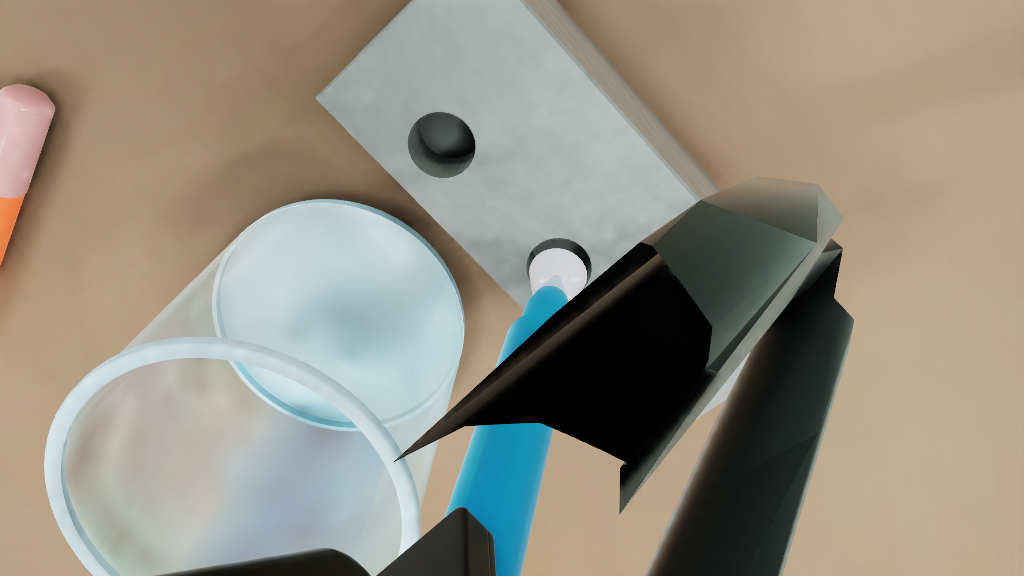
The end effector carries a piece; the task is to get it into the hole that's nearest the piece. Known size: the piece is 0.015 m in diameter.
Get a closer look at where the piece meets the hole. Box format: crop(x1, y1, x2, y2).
crop(500, 200, 630, 330)
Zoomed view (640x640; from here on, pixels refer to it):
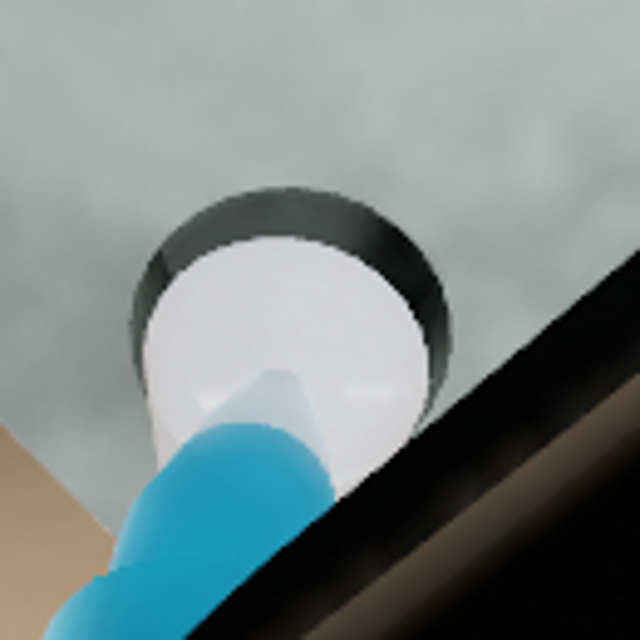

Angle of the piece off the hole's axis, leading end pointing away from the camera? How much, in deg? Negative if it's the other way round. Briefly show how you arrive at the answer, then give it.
If it were straight, the piece would be seen about 24° from end-on
It's seen about 29° from end-on
Its back end leans 29 - 24 = 5° further from the camera, so its leading end points nearer to the camera
Answer: -5

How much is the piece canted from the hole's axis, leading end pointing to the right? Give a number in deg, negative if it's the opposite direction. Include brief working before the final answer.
Leading end at (290, 349)
20 mm back along its center line: (237, 537)
If it were straight, that would be at (269, 517)
The difference has a component of 29.2 px to the left
At about 20.49 px/mm, that's 29.2 / 20.49 = 1.4 mm
Its back end leans asin(1.4 / 20) = 4° that way, so its leading end points to the right
Answer: 4
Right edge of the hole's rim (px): (450, 356)
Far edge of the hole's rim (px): (272, 480)
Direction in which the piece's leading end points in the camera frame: [0.17, -0.48, 0.86]
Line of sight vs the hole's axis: 24°
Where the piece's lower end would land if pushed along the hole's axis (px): (292, 332)
